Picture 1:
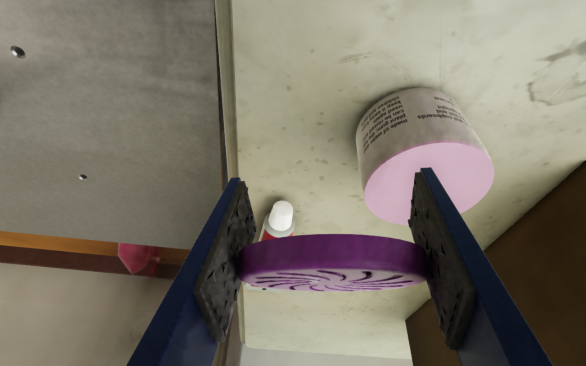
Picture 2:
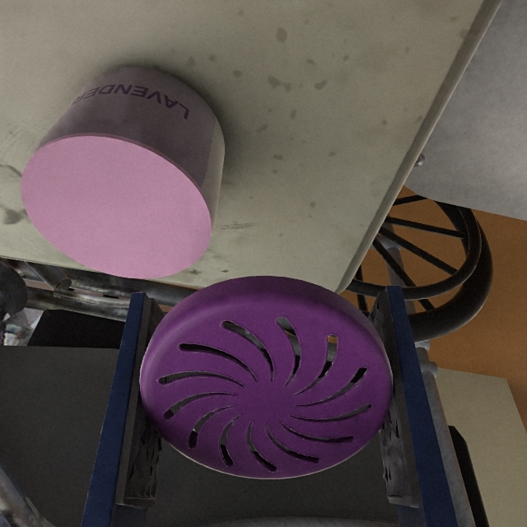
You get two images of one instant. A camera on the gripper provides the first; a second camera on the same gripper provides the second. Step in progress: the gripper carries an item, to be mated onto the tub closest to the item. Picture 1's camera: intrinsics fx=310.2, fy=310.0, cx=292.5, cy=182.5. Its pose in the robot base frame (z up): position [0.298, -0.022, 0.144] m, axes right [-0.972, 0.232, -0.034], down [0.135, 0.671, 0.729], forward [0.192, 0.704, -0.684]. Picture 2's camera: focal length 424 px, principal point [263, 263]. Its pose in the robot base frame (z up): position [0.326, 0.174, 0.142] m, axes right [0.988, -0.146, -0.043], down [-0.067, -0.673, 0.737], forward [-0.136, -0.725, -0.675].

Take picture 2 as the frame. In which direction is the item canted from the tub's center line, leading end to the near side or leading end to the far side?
far side
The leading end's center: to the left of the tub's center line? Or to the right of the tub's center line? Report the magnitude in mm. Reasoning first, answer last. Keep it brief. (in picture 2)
Leading end at [265, 378], tub at [119, 218]
Gap along the axis ≈ 43.4 mm
Pushed straight on, it lands at [271, 257]
Its miss has a component of 156.4 px right
Scale that way ≈ 3.18 px/mm
Offset = 156.4 / 3.18 = 49.2 mm
=> right, 49.2 mm
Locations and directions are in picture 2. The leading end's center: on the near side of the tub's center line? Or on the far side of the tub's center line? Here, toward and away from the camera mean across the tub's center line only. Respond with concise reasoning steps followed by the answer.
Picture 2: leading end at [265, 378], tub at [119, 218]
Picture 1: leading end at [329, 258], tub at [426, 189]
Let g be the gap along the axis, d the offset away from picture 2's camera, and s the offset to the right in picture 2
s ≈ 49.1 mm
In picture 2 it looks 24.5 mm out along the axis: 0.72 g + 0.67 d - 0.17 s = 24.5
In picture 1 it looks 13.3 mm out along the axis: 0.78 g - 0.49 d - 0.39 s = 13.3
Solving: g = 43.2 mm, d = 2.6 mm
=> far side
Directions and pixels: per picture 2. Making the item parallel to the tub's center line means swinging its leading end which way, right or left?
left
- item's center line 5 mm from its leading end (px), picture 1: [329, 272]
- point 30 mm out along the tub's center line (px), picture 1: [445, 245]
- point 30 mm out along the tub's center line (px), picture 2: [87, 295]
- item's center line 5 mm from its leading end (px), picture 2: [265, 392]
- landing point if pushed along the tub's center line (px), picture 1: [324, 170]
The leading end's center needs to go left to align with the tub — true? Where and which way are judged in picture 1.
no
